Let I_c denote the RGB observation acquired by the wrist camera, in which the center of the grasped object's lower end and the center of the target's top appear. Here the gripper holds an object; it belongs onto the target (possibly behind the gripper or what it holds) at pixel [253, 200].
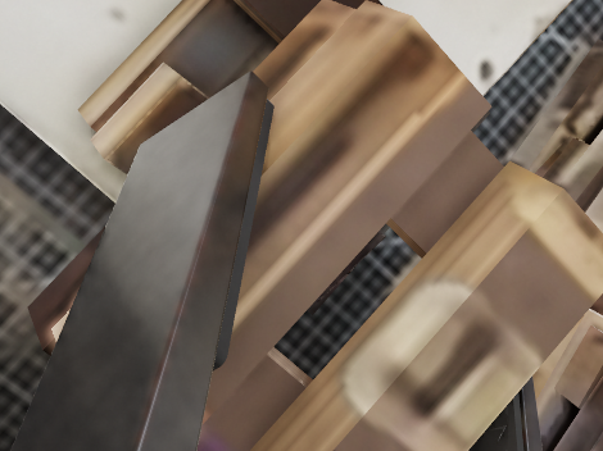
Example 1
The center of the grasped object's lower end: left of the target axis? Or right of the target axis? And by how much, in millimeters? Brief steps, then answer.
Leading end at [298, 255], target at [253, 200]
Gap along the axis ≈ 35.0 mm
Pushed straight on, it lands at [241, 199]
Its miss has a component of 11.9 px left
Scale that way ≈ 4.76 px/mm
Offset = 11.9 / 4.76 = 2.5 mm
So: Left, 2.5 mm
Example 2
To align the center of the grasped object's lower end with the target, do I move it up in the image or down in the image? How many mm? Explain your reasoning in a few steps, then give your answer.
Leading end at [298, 255], target at [253, 200]
Gap along the axis ≈ 35.0 mm
Pushed straight on, it lands at [241, 199]
Its miss has a component of 1.8 px up in the image
Scale that way ≈ 4.67 px/mm
Offset = 1.8 / 4.67 = 0.4 mm
So: Down, 0.4 mm
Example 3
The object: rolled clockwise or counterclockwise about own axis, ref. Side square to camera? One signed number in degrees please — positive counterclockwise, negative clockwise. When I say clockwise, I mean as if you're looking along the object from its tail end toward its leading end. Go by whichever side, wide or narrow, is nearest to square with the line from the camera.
1
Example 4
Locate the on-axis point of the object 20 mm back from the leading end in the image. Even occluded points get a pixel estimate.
[340, 296]
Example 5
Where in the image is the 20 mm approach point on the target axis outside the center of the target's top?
[284, 229]
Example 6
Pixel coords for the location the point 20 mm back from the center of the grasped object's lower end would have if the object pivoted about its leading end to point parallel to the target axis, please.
[338, 295]
